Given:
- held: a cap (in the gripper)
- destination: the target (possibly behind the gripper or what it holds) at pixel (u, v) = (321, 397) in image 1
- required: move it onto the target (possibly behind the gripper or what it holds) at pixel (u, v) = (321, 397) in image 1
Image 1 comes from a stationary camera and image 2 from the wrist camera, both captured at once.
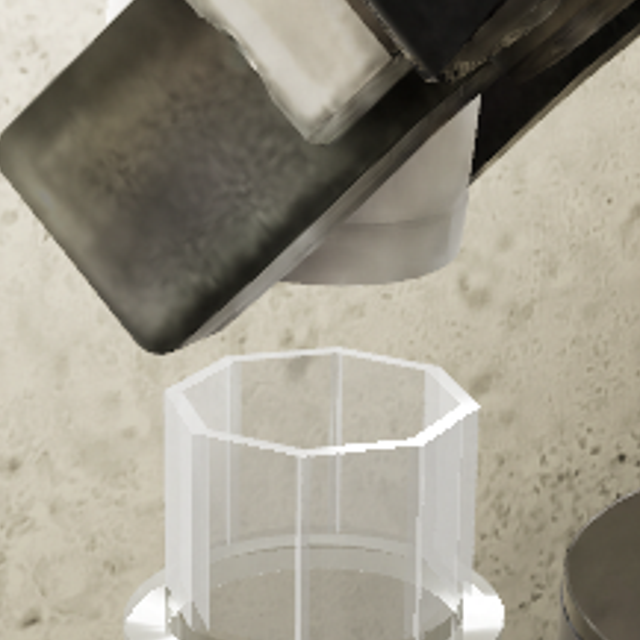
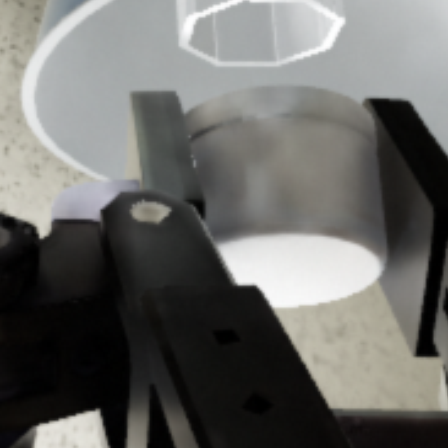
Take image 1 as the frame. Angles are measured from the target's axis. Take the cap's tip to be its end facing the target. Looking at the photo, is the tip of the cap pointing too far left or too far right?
It's pointing too far left.

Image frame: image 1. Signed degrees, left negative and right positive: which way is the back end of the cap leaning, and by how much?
+7.7°

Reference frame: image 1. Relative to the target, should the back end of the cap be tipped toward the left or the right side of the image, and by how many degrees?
Toward the left side, 7.7 degrees

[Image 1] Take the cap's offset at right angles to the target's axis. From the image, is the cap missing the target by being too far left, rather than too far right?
Yes

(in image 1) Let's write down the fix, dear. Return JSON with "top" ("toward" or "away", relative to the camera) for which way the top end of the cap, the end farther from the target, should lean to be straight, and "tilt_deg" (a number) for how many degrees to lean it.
{"top": "away", "tilt_deg": 2.5}

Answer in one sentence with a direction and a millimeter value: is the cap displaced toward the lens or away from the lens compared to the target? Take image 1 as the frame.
It is displaced 0.8 mm away from the lens.
